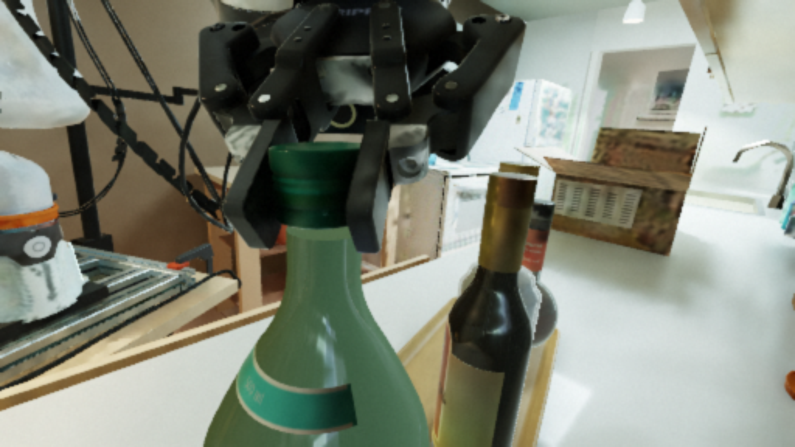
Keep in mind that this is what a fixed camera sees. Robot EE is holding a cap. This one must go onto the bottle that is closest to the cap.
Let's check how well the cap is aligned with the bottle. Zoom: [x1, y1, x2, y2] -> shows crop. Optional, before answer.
[260, 80, 430, 250]
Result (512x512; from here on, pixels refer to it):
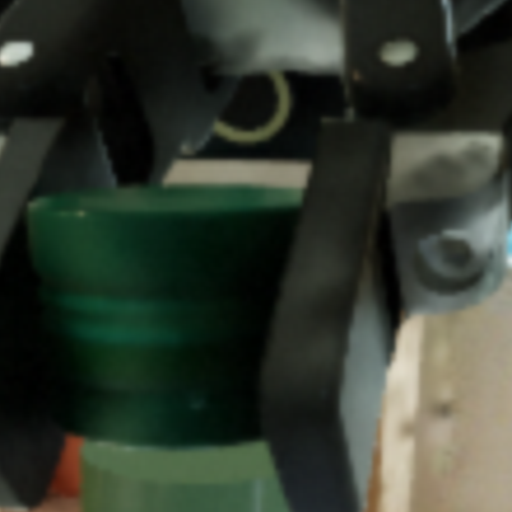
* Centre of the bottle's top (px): [197, 447]
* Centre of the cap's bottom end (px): [197, 409]
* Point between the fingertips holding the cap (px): [130, 470]
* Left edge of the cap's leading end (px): [51, 417]
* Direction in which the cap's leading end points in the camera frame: [0.00, 0.95, 0.30]
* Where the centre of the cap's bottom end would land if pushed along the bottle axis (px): [196, 447]
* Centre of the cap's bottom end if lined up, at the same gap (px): [198, 408]
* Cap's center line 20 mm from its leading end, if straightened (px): [200, 225]

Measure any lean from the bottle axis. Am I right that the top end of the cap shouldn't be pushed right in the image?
No

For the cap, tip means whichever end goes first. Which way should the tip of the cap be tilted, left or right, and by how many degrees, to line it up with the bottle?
Left, 4 degrees

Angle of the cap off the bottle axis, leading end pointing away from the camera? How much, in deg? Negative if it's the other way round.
1
